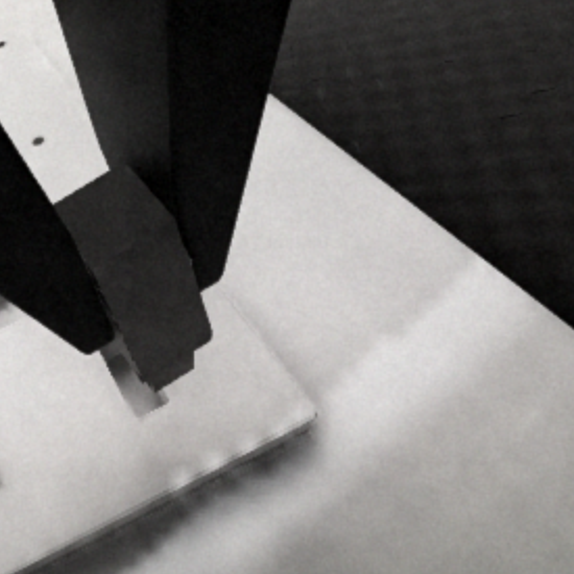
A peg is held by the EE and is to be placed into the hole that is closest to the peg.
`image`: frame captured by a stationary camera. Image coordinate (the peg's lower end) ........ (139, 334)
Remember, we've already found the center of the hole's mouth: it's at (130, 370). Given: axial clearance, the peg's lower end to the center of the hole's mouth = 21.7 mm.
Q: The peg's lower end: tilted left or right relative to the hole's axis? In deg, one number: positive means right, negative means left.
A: 0
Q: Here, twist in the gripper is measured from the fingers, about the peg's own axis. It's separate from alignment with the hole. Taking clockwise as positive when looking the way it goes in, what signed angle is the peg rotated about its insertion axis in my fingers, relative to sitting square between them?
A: -2°
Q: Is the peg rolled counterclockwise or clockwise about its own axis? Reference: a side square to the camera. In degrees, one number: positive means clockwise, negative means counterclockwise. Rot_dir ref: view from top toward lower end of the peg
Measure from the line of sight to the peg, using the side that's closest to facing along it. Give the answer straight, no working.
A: -19
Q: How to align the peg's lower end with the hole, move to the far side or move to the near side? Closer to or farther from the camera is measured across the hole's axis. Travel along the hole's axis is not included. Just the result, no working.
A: Far side
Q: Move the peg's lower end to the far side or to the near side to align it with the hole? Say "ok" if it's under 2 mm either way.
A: Far side
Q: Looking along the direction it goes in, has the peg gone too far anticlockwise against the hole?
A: Yes
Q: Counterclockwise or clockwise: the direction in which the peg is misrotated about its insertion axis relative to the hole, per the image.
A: counterclockwise
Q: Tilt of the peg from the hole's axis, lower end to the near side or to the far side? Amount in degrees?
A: Far side, 1°
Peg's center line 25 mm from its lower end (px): (109, 217)
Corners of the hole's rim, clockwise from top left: (94, 342), (125, 326), (170, 402), (135, 420)
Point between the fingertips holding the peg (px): (141, 295)
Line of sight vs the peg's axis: 28°
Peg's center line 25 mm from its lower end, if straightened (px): (107, 213)
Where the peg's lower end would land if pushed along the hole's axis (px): (153, 386)
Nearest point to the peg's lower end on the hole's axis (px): (109, 315)
